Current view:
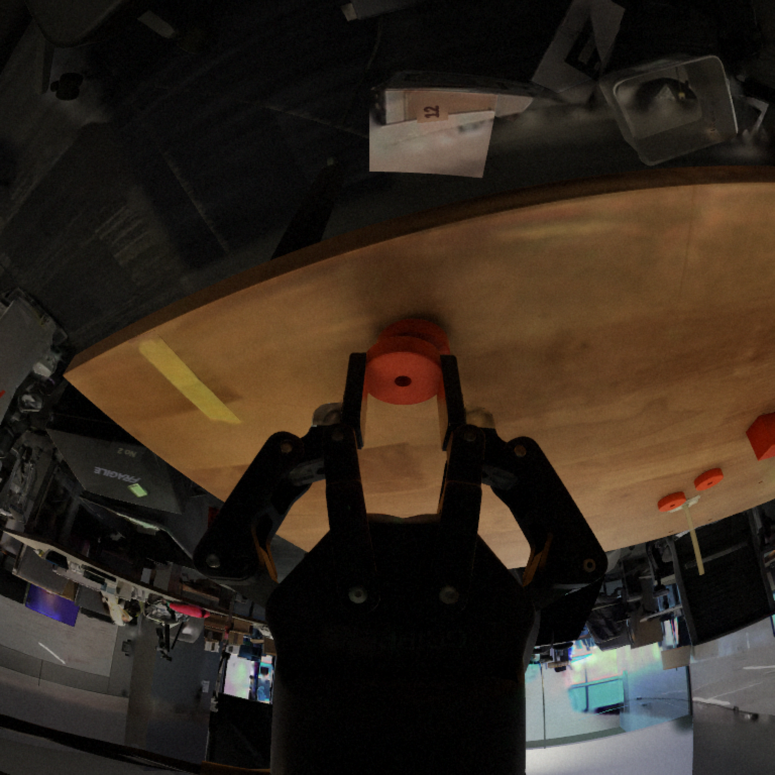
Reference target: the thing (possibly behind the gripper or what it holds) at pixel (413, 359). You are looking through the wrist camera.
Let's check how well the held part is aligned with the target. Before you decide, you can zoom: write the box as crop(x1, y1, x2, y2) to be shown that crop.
crop(290, 260, 460, 430)
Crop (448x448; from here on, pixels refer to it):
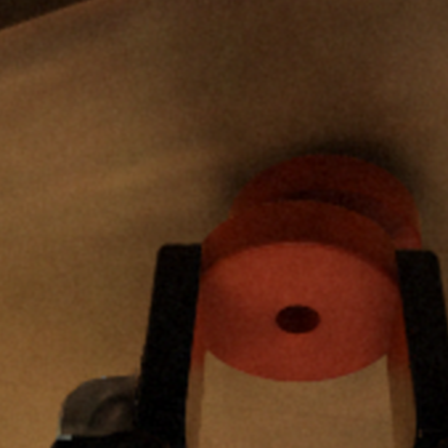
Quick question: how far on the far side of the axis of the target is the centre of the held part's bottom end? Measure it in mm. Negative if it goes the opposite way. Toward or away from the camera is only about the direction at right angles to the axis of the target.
-7.2
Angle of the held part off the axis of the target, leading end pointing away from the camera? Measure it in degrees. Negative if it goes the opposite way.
-1
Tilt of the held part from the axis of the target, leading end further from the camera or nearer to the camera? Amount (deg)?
Nearer, 1°
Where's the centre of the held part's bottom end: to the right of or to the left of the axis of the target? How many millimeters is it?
Left, 4.6 mm
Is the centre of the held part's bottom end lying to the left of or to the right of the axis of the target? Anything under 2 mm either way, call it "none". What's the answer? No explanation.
Left
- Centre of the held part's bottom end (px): (298, 274)
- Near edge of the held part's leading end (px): (297, 196)
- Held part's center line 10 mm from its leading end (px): (298, 318)
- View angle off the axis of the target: 46°
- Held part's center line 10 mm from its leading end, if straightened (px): (298, 317)
